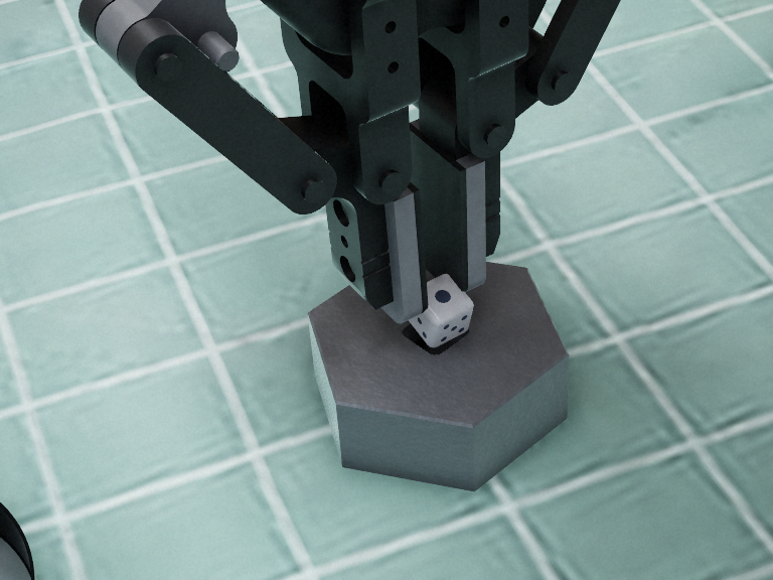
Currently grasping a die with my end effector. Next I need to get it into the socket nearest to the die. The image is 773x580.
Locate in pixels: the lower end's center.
(436, 324)
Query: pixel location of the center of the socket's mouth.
(435, 331)
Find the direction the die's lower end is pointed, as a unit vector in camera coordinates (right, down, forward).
[-0.10, 0.58, 0.81]
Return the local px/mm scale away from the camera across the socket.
2.9
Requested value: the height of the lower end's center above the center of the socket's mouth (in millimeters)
2.1 mm
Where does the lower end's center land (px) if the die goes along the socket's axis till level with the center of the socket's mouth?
(437, 331)
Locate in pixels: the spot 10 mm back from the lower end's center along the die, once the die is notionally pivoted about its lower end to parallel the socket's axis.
(435, 292)
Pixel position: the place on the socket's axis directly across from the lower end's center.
(435, 324)
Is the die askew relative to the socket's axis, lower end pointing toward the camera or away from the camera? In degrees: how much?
Away, 13 degrees
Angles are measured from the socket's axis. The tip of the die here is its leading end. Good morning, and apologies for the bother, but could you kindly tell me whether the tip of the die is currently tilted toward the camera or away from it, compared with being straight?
Away
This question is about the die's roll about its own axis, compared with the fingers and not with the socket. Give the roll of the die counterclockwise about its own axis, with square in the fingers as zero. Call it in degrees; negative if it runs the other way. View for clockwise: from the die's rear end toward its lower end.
1
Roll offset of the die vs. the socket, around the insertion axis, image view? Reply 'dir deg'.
cw 10
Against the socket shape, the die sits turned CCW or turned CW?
CW
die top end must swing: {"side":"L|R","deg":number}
{"side":"L","deg":8}
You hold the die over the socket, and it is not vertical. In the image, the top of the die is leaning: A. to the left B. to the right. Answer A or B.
B
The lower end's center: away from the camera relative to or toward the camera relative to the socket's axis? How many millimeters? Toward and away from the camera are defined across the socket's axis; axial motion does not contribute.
0.0 mm
